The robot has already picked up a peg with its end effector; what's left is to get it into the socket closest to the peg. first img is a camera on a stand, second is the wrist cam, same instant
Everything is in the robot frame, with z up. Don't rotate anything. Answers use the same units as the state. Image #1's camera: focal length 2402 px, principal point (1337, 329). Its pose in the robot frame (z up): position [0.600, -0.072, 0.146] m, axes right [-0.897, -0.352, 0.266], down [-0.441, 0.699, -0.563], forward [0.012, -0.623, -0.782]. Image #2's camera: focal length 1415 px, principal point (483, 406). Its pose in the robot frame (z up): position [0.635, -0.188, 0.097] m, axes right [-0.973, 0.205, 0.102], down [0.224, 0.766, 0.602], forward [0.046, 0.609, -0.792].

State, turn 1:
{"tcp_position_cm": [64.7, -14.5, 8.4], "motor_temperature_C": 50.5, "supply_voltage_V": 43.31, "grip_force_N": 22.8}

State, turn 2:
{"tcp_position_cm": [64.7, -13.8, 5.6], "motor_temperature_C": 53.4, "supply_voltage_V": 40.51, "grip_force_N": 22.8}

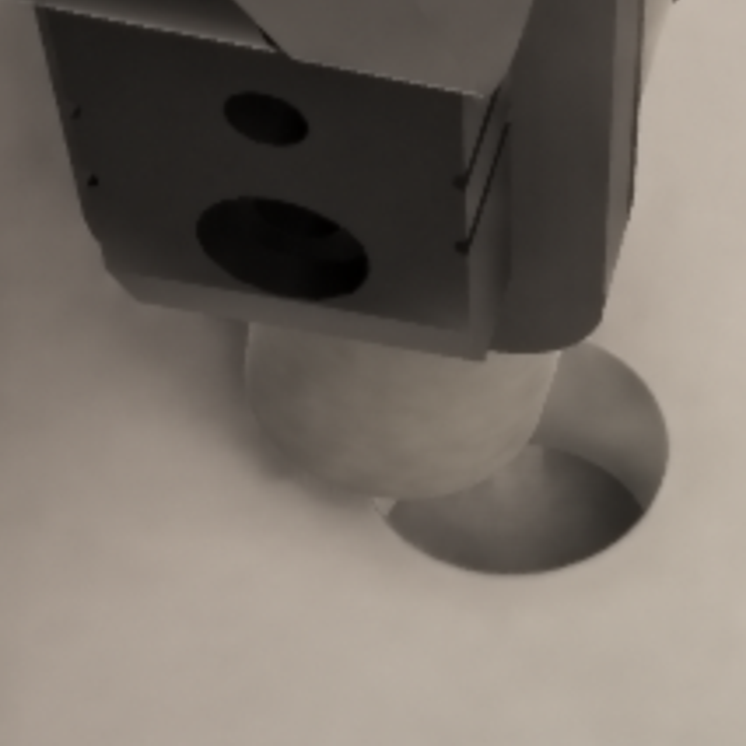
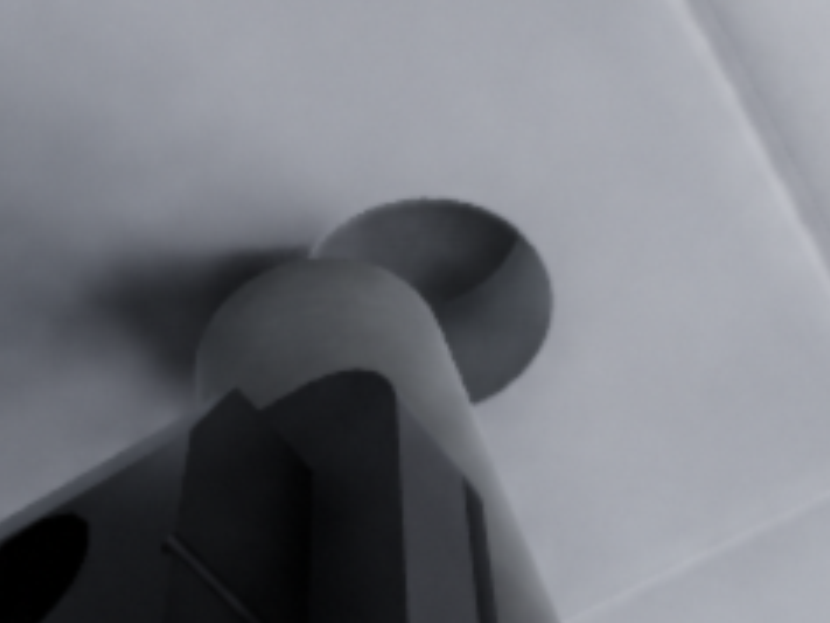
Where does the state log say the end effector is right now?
[64.7, -13.8, 5.6]
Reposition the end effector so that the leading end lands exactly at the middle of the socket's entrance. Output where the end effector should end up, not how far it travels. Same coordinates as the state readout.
[64.0, -13.9, 5.4]
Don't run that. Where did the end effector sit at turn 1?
[64.7, -14.5, 8.4]
